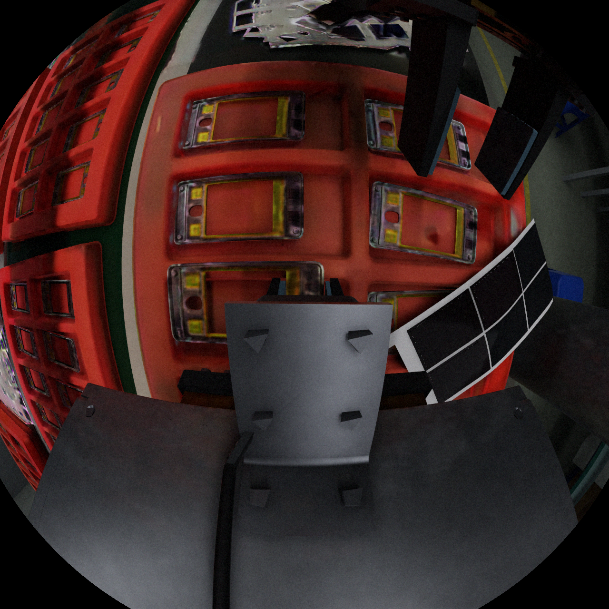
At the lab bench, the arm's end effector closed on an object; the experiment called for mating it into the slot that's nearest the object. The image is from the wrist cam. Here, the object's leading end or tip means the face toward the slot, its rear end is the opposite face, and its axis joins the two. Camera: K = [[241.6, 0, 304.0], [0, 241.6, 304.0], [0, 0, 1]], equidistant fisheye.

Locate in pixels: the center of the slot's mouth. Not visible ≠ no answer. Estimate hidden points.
(251, 325)
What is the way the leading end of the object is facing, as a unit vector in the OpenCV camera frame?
[0.00, -0.18, 0.98]
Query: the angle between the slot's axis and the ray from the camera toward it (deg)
19
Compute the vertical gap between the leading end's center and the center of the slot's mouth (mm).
14.8
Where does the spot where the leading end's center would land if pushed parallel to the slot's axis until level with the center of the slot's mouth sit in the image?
(247, 299)
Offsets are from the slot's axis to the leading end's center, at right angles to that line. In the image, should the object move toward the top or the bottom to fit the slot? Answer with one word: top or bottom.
bottom
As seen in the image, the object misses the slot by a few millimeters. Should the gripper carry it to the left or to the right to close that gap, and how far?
To the right, 2.3 mm
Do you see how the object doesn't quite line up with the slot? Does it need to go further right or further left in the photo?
It needs to go further right.
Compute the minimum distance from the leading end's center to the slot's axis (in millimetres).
18.0
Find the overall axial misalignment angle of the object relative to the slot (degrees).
0
